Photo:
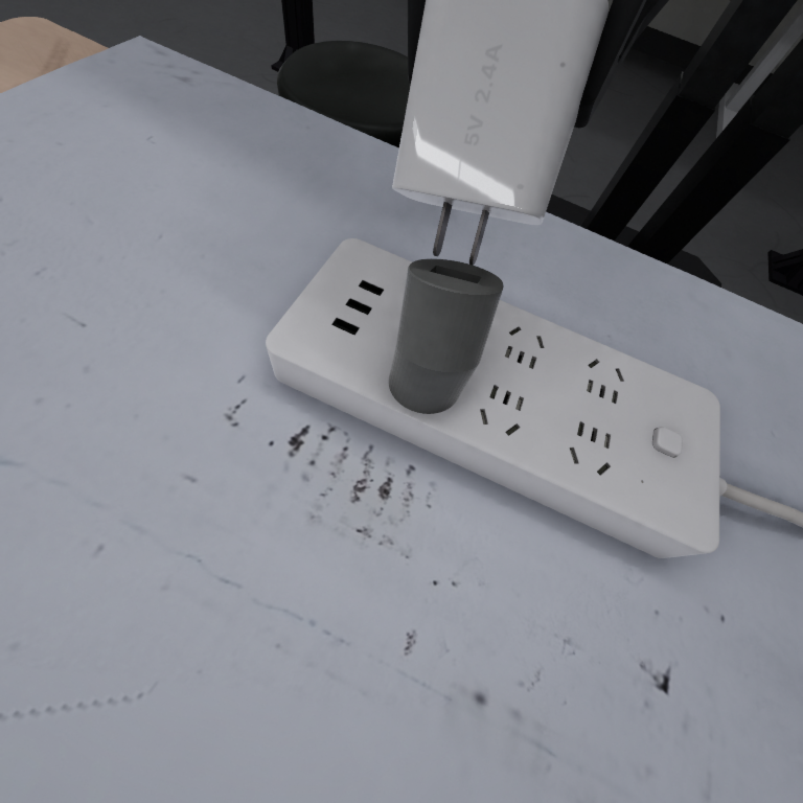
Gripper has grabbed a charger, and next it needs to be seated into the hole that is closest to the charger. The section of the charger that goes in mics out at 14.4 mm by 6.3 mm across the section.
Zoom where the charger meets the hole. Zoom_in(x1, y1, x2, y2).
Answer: zoom_in(340, 70, 590, 320)
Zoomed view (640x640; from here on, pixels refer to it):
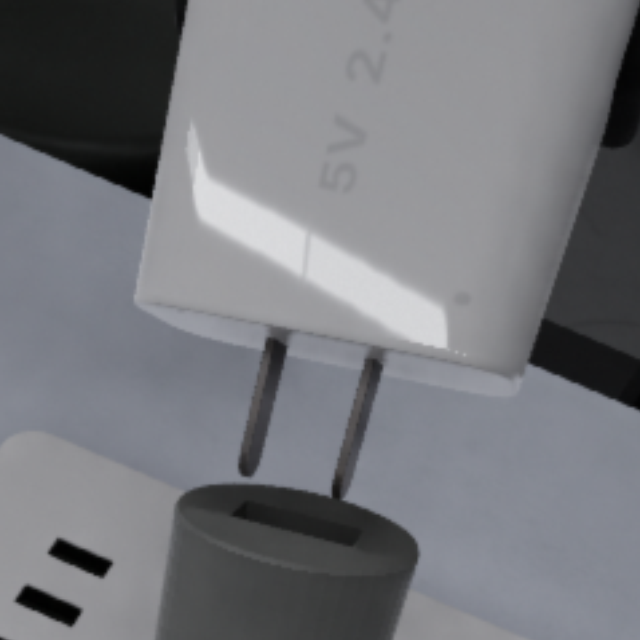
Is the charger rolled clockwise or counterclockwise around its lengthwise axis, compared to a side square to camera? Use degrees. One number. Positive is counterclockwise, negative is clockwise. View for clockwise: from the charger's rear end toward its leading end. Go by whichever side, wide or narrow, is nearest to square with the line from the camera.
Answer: -14
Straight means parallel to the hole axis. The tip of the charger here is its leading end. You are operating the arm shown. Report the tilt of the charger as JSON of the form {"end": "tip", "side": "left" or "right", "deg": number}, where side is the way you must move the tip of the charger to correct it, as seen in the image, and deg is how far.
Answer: {"end": "tip", "side": "right", "deg": 2}
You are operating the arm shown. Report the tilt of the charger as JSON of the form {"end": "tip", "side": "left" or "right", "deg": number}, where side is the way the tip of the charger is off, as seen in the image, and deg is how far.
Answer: {"end": "tip", "side": "left", "deg": 2}
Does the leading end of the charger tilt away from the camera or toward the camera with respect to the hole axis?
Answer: toward
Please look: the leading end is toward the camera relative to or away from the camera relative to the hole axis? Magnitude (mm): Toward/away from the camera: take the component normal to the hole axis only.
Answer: 3.7 mm away
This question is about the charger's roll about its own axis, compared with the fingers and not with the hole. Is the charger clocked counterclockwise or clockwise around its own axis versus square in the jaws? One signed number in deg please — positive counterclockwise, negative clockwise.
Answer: -2
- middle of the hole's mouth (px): (297, 522)
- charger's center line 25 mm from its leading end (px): (343, 278)
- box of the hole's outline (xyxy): [229, 500, 363, 547]
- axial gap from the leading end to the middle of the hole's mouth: 3.3 mm
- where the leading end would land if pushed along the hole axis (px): (285, 512)
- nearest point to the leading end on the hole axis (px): (303, 498)
